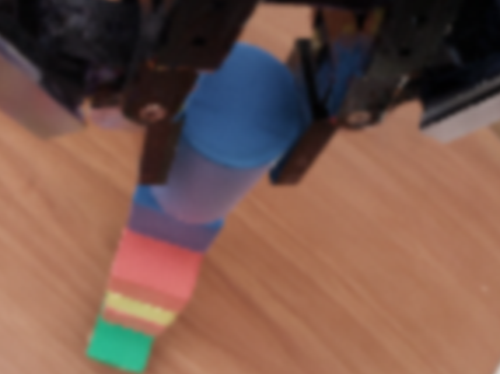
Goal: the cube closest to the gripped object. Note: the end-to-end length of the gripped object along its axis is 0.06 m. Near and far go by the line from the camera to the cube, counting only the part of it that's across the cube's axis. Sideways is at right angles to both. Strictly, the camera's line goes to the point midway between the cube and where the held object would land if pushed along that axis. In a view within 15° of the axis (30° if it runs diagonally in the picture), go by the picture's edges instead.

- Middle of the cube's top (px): (189, 173)
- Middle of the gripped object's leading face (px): (197, 175)
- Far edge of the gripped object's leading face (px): (214, 133)
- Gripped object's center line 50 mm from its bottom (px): (230, 119)
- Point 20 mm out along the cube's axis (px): (200, 147)
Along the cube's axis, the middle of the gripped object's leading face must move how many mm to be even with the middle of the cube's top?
Hard to tell at this size: roughly 3 to 25 mm. A closer look would help.
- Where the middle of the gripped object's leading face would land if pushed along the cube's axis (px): (193, 185)
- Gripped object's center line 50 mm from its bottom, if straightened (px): (230, 95)
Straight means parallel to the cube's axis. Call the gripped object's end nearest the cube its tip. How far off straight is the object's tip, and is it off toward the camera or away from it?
7°, away from the camera
